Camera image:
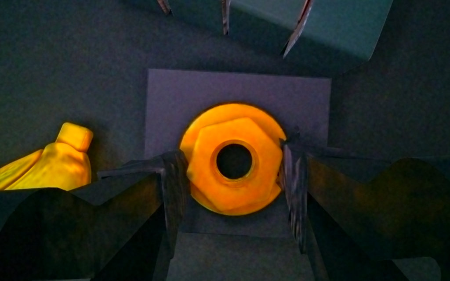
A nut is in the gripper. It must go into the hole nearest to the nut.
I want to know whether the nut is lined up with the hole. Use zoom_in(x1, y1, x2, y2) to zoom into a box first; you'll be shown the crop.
zoom_in(130, 40, 340, 250)
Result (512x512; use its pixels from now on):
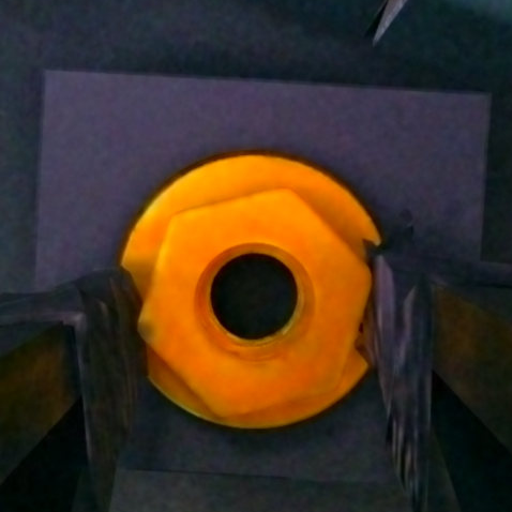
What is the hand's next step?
It's lined up and straight, so push it straight in.
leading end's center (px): (254, 291)
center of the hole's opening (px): (252, 286)
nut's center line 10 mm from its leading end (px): (254, 300)
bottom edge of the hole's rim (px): (252, 422)
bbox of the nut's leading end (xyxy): [118, 155, 390, 426]
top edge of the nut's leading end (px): (254, 155)
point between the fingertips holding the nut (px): (250, 303)
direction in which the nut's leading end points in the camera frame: [0.02, -0.05, 1.00]
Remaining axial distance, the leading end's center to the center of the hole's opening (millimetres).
Hard to tell when looking along the axis: roughly 0 to 11 mm. A look from the side would help.
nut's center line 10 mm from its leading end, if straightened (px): (255, 299)
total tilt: 1°
